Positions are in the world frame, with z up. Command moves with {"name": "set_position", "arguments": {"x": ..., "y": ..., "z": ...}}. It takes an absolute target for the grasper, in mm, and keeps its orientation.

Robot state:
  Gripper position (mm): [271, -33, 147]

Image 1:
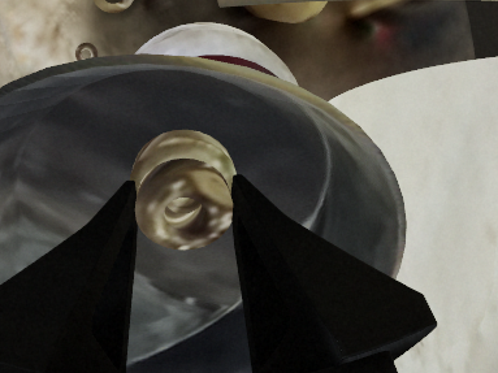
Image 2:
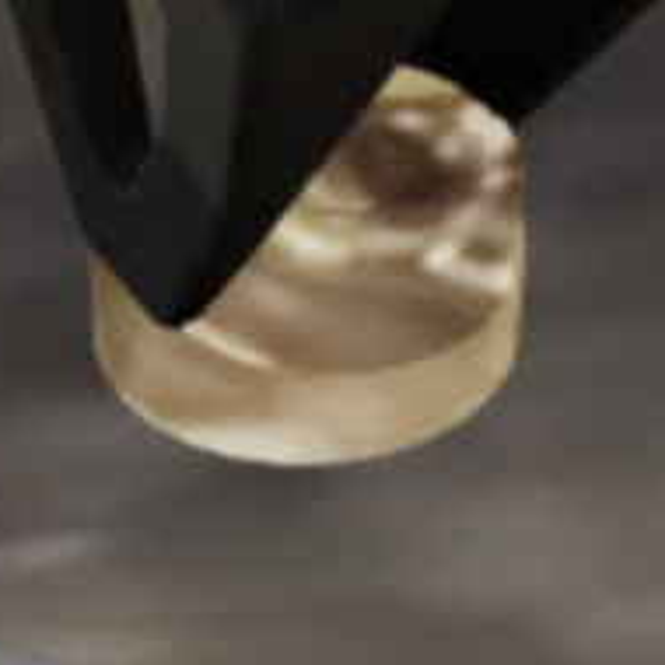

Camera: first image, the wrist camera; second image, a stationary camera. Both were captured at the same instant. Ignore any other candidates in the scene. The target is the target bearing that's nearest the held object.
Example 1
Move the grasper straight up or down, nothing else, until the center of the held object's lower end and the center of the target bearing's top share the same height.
{"name": "set_position", "arguments": {"x": 271, "y": -33, "z": 147}}
